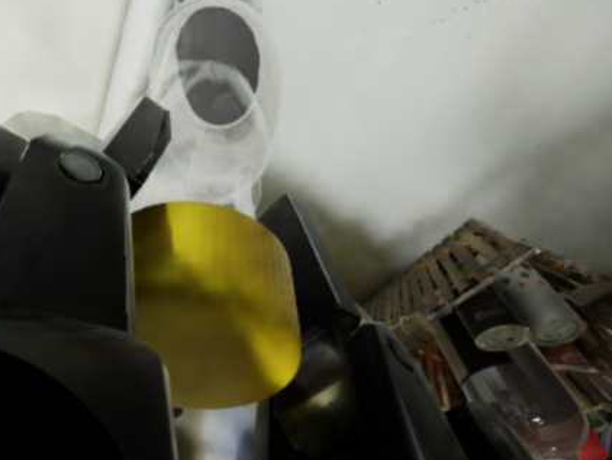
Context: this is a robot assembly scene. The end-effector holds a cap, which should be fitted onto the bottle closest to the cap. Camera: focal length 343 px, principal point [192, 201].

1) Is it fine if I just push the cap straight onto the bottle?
Not yet. Move the cap 2 mm left and 4 mm farther from the camera. Then push it straight on.
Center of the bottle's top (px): [190, 237]
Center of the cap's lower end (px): [193, 274]
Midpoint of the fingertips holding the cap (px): [206, 182]
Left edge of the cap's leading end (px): [100, 261]
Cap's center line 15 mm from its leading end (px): [184, 351]
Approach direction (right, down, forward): [0.09, -0.60, 0.79]
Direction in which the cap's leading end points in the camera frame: [0.09, -0.61, 0.79]
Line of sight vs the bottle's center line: 43.4°
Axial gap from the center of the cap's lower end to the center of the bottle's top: 14 mm
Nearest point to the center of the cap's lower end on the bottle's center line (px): [183, 287]
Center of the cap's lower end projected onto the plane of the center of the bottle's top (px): [199, 224]
